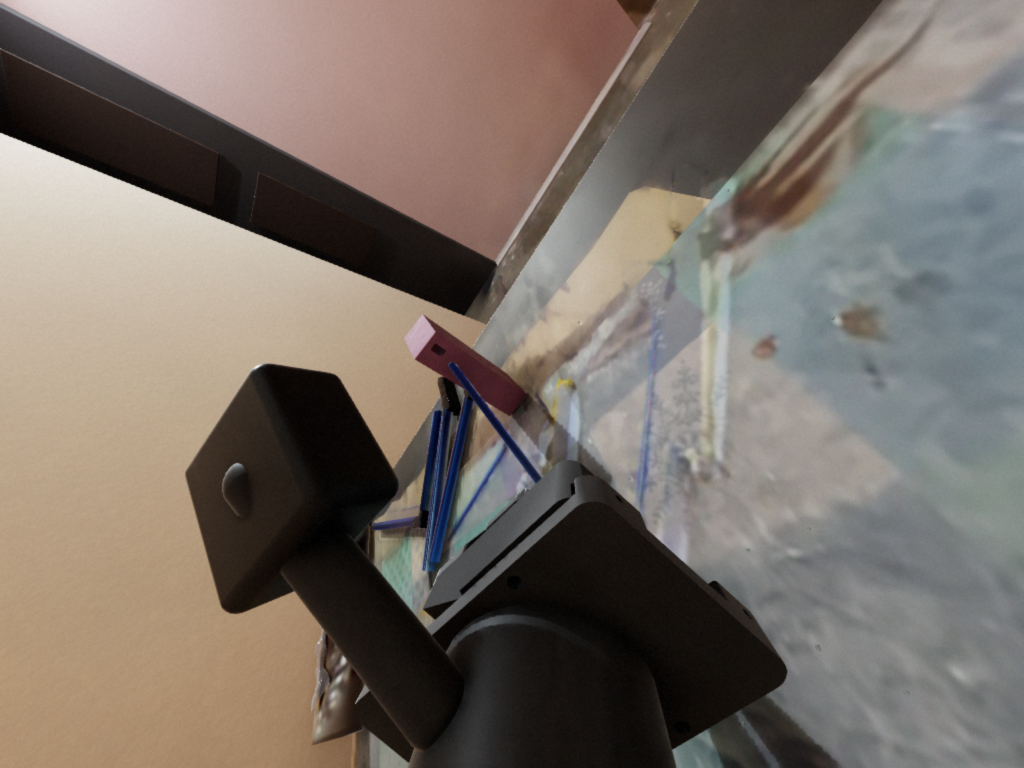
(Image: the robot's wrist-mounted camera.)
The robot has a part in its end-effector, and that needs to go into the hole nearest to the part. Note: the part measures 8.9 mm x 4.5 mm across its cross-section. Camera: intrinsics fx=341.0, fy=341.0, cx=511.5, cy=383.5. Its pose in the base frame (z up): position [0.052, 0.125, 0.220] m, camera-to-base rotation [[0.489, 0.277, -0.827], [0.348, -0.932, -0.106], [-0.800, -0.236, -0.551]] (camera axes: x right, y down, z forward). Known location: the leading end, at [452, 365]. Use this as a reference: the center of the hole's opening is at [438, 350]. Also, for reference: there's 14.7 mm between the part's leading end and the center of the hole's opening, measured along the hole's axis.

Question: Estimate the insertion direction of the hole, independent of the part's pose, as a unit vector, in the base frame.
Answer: [-0.98, 0.19, 0.00]
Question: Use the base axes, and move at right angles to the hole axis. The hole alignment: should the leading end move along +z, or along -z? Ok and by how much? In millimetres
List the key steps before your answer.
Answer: Move right ≈ -5.7 mm, along [0.09, 0.47, -0.88]
Move toward the bottom of the picture ≈ -6.6 mm, along [-0.17, -0.86, -0.48]
z: -5.7 × -0.88 + -6.6 × -0.48 = 8.2 mm
So: 8.2 mm +z
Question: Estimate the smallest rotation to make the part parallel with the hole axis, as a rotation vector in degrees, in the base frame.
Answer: [-4, -22, 13]
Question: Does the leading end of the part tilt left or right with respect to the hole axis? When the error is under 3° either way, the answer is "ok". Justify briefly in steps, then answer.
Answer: Leading end at [452, 365]
50 mm back along its center line: [492, 418]
If it were straight, that would be at [477, 401]
The difference has a component of 18.0 px right
At about 1.62 px/mm, that's 18.0 / 1.62 = 11.1 mm
Its tail end leans asin(11.1 / 50) = 13° that way, so its leading end points left
So: Left
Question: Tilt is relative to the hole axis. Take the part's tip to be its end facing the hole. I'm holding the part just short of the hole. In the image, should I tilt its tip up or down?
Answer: Down
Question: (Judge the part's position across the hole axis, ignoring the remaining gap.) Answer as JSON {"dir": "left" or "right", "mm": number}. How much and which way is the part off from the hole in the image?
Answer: {"dir": "right", "mm": 5.7}
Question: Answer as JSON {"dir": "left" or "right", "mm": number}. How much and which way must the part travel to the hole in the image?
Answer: {"dir": "left", "mm": 5.7}
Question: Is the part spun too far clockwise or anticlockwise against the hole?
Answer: clockwise
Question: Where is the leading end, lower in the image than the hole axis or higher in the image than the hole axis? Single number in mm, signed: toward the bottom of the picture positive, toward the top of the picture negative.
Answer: +6.6
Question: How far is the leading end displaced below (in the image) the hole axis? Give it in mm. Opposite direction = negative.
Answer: +6.6
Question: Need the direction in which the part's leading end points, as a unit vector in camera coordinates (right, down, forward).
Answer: [-0.57, -0.69, 0.45]
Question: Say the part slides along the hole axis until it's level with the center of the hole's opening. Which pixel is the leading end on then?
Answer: [447, 357]
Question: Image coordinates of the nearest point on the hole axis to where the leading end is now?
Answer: [443, 358]
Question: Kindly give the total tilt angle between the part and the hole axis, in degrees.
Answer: 26
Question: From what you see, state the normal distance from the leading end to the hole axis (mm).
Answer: 8.7
